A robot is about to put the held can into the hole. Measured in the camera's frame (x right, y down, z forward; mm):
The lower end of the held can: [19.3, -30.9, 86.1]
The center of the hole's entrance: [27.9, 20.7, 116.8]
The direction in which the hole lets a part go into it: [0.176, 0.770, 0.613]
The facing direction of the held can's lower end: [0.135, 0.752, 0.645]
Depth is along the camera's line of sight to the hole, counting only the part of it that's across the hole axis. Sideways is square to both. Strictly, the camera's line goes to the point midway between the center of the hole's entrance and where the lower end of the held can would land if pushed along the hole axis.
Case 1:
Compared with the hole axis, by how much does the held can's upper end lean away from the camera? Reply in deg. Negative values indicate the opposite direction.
-2
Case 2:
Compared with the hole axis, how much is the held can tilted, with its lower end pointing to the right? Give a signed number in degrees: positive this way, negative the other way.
-3
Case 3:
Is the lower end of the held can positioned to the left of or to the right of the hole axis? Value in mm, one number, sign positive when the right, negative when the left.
0.7
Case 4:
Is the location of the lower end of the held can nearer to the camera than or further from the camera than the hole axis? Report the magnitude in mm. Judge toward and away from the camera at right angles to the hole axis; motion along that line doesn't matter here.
Further, 8.4 mm
